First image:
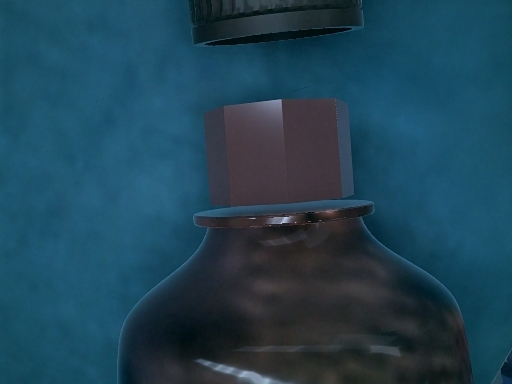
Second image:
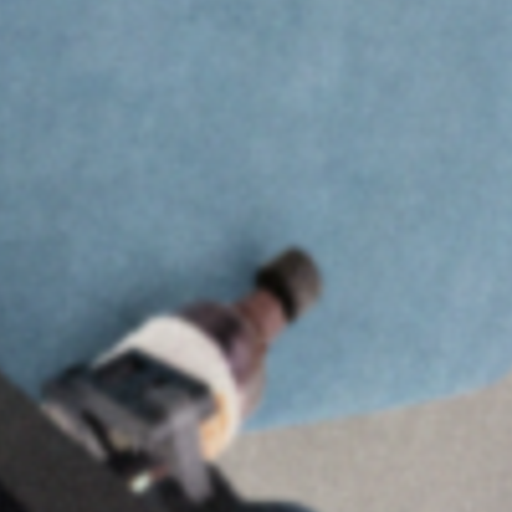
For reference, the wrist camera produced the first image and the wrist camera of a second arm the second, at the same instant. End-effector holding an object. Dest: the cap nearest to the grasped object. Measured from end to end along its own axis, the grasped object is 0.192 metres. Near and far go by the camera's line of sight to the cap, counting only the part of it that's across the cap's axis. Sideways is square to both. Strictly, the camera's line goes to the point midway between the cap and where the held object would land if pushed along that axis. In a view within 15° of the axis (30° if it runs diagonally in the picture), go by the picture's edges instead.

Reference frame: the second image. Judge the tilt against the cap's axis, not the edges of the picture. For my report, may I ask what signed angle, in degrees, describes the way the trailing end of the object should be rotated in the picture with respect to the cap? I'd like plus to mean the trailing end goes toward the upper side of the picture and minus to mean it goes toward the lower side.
+5°

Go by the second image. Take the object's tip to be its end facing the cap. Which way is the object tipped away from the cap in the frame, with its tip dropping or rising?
rising

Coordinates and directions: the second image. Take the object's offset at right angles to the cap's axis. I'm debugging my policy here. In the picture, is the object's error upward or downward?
Downward

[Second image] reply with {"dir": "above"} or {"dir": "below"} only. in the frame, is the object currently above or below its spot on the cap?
{"dir": "below"}

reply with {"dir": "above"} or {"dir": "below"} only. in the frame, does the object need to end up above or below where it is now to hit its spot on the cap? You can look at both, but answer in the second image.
{"dir": "above"}

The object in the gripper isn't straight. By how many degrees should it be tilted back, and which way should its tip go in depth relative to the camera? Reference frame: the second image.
8°, tip toward the camera

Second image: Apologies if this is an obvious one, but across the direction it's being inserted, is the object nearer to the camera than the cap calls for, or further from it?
nearer

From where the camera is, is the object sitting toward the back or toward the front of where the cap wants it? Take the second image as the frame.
front

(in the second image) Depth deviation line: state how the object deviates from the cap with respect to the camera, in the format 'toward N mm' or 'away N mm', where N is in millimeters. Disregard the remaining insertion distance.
toward 5.4 mm
